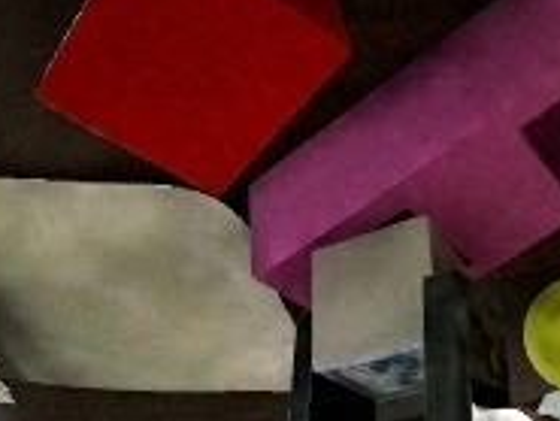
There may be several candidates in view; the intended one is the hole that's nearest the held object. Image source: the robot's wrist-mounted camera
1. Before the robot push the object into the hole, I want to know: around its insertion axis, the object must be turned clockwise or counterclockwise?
Counterclockwise
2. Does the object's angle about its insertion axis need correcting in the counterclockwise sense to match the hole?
Yes.
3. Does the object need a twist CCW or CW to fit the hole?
It needs a 10° twist CCW.
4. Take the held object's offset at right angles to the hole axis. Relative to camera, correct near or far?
Far
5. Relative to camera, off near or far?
Near
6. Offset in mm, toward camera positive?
6.6 mm
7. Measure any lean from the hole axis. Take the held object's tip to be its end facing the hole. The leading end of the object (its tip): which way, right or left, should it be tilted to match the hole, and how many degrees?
Left, 7°
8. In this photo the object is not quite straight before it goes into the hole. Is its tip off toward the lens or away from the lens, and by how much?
Toward the lens, 7°
